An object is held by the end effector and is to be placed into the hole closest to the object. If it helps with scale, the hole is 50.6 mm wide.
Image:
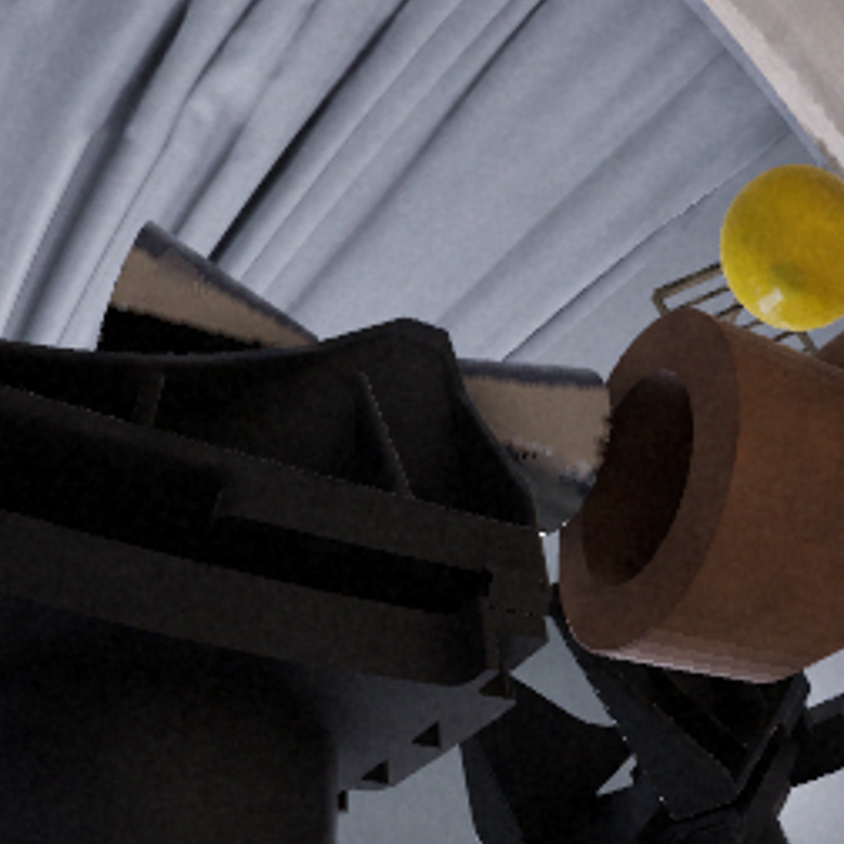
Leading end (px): [559, 451]
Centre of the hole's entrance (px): [632, 476]
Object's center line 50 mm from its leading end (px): [381, 389]
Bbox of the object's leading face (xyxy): [515, 368, 612, 537]
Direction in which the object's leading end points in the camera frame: [0.91, 0.31, 0.29]
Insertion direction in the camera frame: [0.95, 0.28, 0.14]
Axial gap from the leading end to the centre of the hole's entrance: 8.2 mm
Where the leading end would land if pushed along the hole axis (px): [588, 460]
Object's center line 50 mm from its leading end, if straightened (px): [374, 397]
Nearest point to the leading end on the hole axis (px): [600, 467]
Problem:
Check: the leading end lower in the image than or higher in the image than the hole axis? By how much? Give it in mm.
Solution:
Higher, 0.9 mm
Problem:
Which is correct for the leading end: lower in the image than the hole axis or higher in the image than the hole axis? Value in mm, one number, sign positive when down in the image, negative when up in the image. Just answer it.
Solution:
-0.9
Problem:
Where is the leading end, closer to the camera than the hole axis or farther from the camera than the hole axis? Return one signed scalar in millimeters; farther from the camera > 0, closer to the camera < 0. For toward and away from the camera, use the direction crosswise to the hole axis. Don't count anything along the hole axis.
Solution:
+29.2
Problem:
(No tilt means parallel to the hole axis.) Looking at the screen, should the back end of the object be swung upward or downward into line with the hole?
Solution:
downward
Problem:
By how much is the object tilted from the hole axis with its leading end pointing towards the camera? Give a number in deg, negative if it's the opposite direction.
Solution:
-8.5
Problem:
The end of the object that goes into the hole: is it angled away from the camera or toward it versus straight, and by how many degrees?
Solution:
Away from the camera, 8.5°
